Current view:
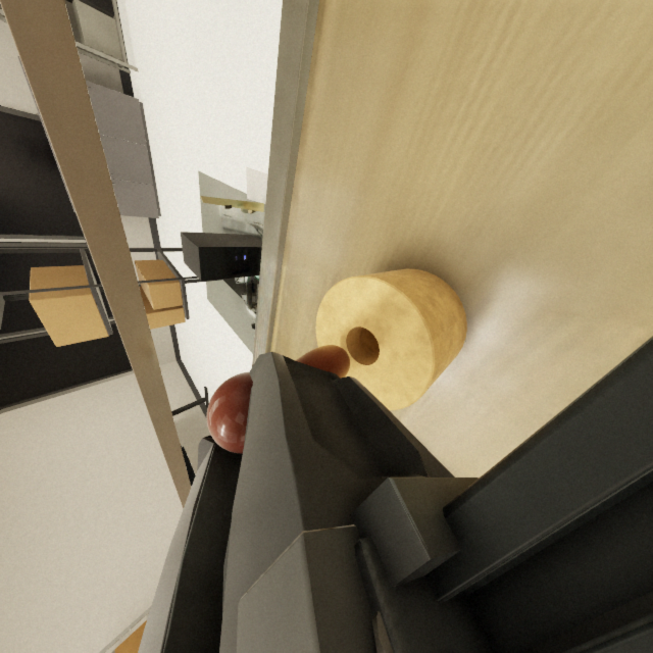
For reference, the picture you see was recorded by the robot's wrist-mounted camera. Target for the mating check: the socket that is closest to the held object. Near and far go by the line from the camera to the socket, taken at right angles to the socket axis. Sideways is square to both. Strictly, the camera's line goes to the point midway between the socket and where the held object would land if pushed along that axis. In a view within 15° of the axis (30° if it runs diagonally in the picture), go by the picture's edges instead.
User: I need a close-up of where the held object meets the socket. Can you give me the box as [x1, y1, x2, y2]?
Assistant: [270, 300, 410, 440]
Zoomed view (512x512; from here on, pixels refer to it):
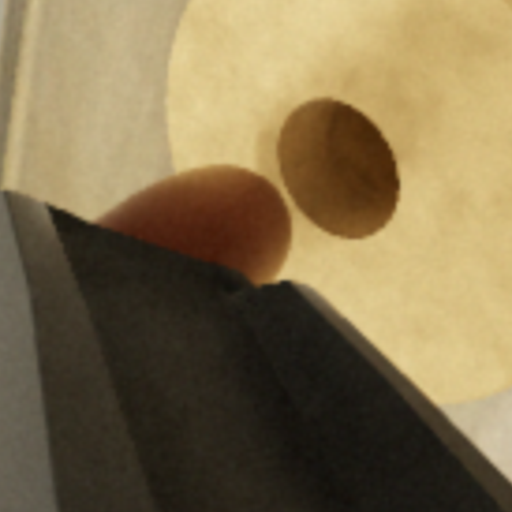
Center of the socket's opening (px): (334, 169)
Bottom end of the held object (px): (237, 224)
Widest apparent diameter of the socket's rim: 149 px
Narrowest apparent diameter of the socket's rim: 111 px
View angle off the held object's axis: 22.1 degrees
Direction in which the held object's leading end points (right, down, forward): [0.37, -0.04, 0.93]
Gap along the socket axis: 10.0 mm
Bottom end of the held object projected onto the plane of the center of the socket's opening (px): (282, 200)
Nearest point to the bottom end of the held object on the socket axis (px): (289, 193)
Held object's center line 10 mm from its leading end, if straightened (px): (186, 251)

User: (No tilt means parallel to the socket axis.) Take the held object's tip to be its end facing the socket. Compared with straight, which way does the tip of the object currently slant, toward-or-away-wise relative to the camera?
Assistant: Away from the camera

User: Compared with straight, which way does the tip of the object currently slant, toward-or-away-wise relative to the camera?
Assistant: Away from the camera

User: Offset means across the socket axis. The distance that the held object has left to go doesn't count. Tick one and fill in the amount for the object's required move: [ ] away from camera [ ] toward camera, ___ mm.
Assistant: Toward camera, 12.1 mm

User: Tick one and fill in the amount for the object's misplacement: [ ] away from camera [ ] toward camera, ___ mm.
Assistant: Away from camera, 12.1 mm
